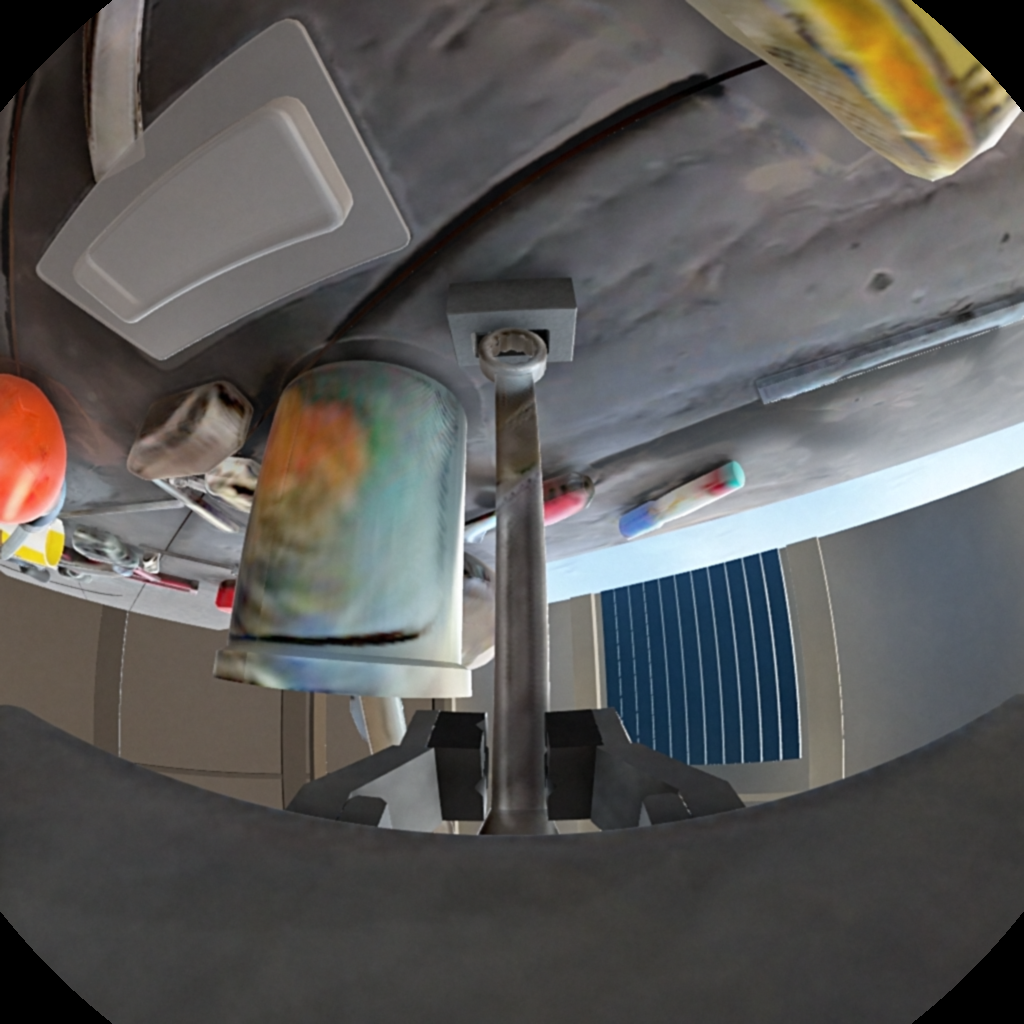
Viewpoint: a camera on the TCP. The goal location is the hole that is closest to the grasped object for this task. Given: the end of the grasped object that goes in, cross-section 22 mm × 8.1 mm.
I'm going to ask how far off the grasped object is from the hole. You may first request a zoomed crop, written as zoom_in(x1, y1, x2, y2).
zoom_in(360, 250, 690, 580)
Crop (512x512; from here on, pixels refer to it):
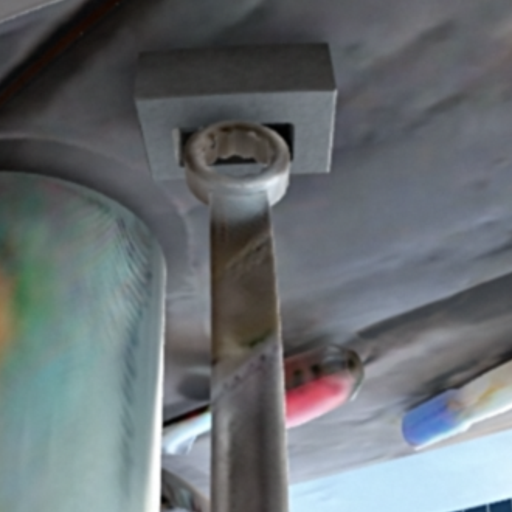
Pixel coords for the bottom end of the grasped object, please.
(234, 132)
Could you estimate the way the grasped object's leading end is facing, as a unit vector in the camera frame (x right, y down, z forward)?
[-0.01, -0.88, 0.47]
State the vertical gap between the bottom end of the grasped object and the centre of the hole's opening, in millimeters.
2 mm
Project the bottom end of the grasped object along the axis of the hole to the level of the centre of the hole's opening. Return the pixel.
(234, 127)
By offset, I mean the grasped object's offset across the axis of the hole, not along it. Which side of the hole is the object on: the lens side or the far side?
the lens side
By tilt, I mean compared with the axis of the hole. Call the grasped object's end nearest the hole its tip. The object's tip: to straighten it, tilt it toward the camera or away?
Toward, by 6°.
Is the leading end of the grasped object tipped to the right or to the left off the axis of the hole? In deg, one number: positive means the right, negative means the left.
1
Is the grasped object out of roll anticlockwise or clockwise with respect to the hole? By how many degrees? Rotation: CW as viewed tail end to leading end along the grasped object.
clockwise, 3 degrees
